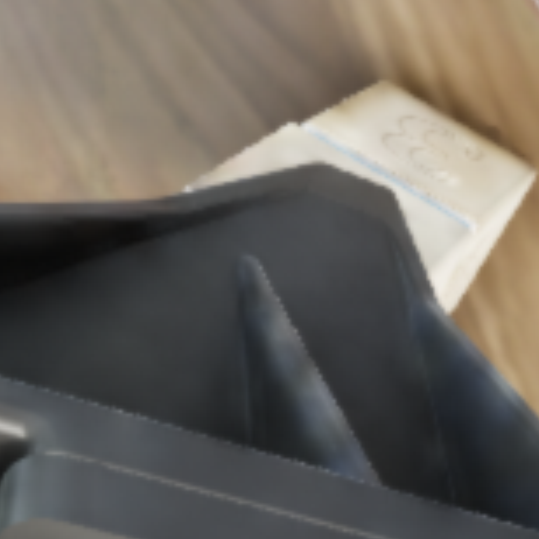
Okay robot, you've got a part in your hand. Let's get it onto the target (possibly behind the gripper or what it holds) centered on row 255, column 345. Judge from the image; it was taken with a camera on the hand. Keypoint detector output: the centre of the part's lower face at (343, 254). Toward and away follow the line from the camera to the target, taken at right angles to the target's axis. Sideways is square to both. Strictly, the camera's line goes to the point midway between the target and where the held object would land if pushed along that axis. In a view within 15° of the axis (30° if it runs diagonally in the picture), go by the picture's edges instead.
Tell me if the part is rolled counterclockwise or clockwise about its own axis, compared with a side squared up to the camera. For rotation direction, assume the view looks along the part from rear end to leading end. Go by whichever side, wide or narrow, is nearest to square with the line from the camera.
counterclockwise
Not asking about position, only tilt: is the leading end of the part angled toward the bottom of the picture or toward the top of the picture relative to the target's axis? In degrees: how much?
1 deg up
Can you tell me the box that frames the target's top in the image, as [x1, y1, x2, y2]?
[232, 123, 471, 378]
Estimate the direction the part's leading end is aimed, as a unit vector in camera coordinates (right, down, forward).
[0.39, -0.44, 0.81]
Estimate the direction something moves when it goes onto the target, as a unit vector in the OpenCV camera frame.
[0.39, -0.41, 0.82]
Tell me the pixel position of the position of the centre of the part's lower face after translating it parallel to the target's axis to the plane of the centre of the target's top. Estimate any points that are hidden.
(344, 253)
